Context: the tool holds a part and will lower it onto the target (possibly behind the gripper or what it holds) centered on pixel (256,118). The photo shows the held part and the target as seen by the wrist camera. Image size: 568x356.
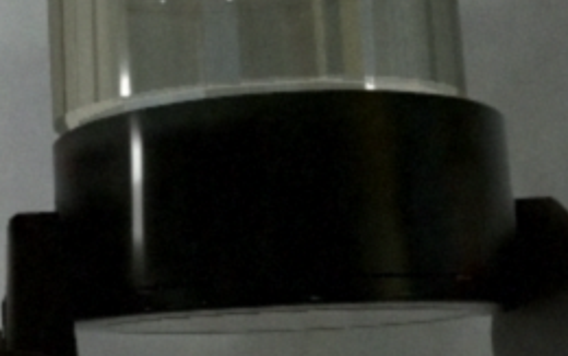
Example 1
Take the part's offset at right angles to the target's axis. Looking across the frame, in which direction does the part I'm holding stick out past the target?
To the right.

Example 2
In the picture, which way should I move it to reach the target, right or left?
left

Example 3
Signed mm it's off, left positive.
-1.9 mm

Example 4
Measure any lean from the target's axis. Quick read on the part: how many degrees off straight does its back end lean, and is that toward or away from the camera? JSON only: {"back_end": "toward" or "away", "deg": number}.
{"back_end": "toward", "deg": 2}

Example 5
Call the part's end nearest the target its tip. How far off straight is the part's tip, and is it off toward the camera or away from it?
2°, away from the camera

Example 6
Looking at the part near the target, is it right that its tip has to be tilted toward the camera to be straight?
Yes
